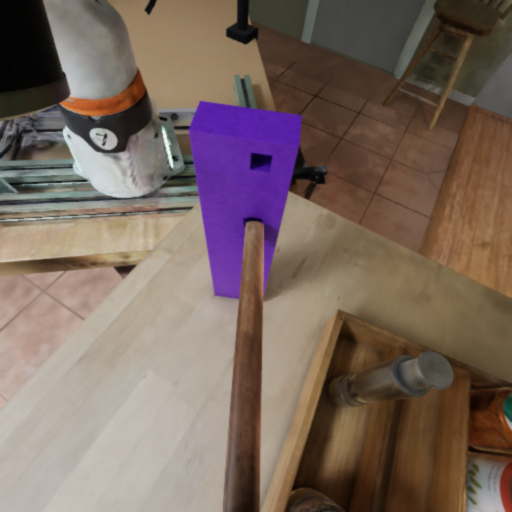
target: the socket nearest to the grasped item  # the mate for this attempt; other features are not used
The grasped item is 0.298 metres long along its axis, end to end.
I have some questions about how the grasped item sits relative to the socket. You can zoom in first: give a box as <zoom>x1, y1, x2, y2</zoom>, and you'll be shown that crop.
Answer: <zoom>210, 200, 310, 300</zoom>
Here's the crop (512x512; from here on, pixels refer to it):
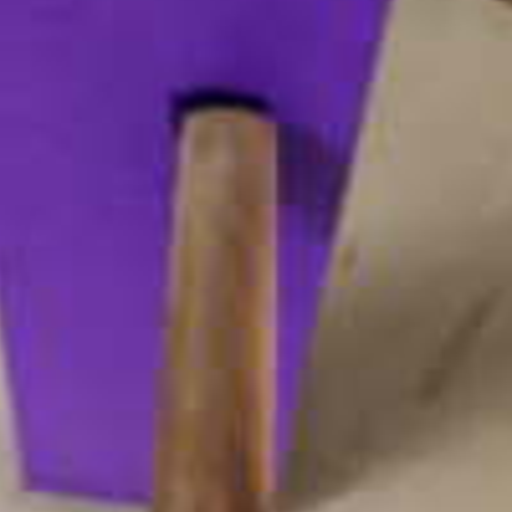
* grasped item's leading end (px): (227, 134)
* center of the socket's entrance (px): (226, 127)
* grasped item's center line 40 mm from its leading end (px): (215, 388)
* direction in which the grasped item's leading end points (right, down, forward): [0.04, -0.86, 0.51]
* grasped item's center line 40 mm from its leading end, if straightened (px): (185, 385)
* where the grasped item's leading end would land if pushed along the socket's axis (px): (230, 117)
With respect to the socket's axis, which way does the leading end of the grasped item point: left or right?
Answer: left
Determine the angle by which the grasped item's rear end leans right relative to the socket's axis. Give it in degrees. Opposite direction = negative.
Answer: 5
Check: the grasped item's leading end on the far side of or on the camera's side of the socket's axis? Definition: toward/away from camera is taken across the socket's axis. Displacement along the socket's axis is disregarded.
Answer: camera's side
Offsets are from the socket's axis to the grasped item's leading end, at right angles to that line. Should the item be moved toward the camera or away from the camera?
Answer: away from the camera
